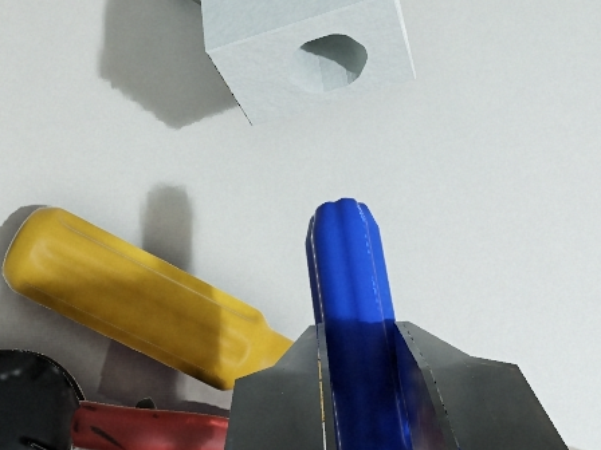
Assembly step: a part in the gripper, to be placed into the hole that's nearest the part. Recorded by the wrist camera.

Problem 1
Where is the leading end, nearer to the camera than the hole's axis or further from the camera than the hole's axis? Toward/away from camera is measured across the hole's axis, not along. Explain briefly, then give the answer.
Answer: Leading end at (338, 209), hole at (327, 64)
Gap along the axis ≈ 36.1 mm
Pushed straight in, it lands at (314, 60)
Its miss has a component of 6.9 px nearer to the camera
Scale that way ≈ 3.23 px/mm
Offset = 6.9 / 3.23 = 2.1 mm
Final answer: nearer
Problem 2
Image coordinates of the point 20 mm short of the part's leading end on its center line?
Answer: (352, 305)
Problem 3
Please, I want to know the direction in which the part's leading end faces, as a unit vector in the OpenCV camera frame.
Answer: [-0.11, -0.91, 0.39]
